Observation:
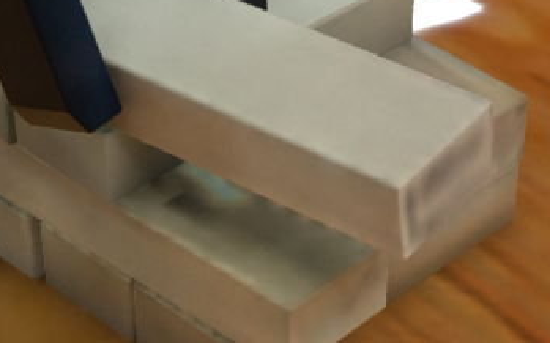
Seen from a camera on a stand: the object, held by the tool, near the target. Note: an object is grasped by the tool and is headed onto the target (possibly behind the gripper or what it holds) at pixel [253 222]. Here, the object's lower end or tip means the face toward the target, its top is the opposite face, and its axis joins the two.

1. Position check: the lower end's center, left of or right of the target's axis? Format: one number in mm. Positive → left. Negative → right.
-2.1
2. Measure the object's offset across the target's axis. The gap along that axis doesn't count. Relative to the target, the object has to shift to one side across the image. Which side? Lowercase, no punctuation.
left
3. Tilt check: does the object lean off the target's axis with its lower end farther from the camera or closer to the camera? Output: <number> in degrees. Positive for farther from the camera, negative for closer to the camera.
3
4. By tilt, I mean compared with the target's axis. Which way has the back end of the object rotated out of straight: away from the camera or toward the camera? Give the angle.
Toward the camera, 3°
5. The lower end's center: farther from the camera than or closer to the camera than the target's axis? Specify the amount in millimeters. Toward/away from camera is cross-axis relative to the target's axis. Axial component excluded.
farther, 0.7 mm
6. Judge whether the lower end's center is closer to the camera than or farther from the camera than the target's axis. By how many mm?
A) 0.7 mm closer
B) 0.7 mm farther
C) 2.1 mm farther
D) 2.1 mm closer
B
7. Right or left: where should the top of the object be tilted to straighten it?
right
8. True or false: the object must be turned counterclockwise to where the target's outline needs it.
False
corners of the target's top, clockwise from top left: (114, 205), (220, 142), (393, 240), (290, 311)
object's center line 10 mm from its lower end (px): (256, 85)
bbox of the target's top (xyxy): [114, 142, 393, 311]
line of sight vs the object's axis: 52°
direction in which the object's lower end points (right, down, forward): [0.05, 0.74, 0.67]
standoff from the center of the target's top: 17.3 mm
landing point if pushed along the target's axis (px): (265, 219)
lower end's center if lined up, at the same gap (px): (251, 137)
